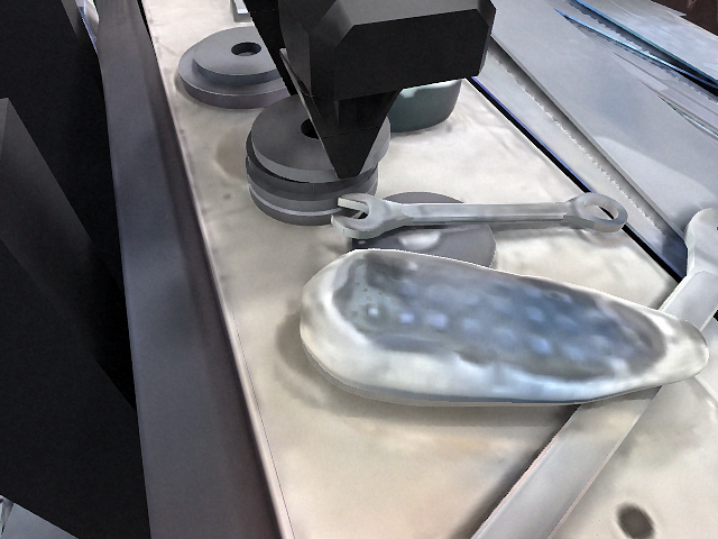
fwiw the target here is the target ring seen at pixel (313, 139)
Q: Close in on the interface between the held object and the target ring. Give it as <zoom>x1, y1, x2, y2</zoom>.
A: <zoom>190, 0, 500, 310</zoom>
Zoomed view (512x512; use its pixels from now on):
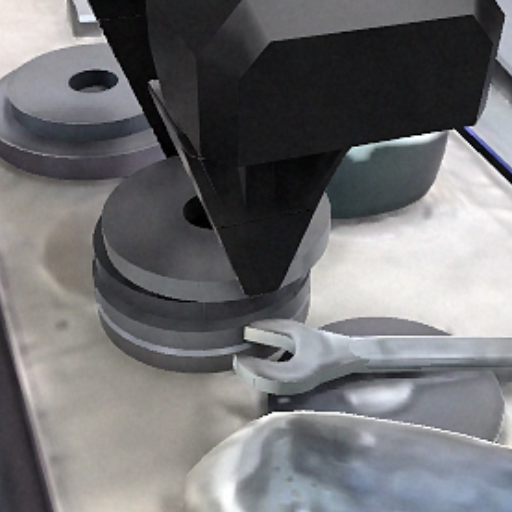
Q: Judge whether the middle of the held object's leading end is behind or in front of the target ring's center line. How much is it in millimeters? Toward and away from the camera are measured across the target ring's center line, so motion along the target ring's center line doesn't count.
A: In front, 4.2 mm
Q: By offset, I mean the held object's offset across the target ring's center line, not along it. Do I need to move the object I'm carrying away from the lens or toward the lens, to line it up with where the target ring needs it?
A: I need to move it away from the lens.
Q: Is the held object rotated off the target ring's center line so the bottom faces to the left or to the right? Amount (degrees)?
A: Right, 1 deg
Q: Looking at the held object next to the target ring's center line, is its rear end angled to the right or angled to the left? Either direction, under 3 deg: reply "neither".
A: neither
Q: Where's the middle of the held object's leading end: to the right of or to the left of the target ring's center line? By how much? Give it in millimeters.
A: Right, 4.7 mm
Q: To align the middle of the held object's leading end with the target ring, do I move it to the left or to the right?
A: Left
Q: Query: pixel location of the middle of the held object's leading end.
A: (217, 229)
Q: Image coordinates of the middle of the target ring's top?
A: (203, 231)
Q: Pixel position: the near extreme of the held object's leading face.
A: (223, 301)
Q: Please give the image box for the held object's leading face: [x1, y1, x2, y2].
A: [105, 169, 329, 301]
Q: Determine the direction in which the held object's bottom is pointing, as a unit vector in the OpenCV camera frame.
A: [0.01, 0.65, 0.76]
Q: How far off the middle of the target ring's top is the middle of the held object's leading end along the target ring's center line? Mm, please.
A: 3.2 mm
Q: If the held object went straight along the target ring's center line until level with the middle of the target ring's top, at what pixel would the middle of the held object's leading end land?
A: (218, 237)
